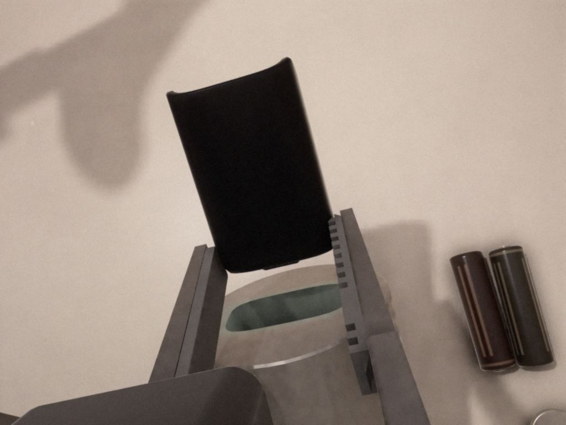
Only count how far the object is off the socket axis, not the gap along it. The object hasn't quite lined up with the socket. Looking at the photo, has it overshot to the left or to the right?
It has overshot to the right.

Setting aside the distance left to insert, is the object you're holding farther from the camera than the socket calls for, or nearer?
Nearer
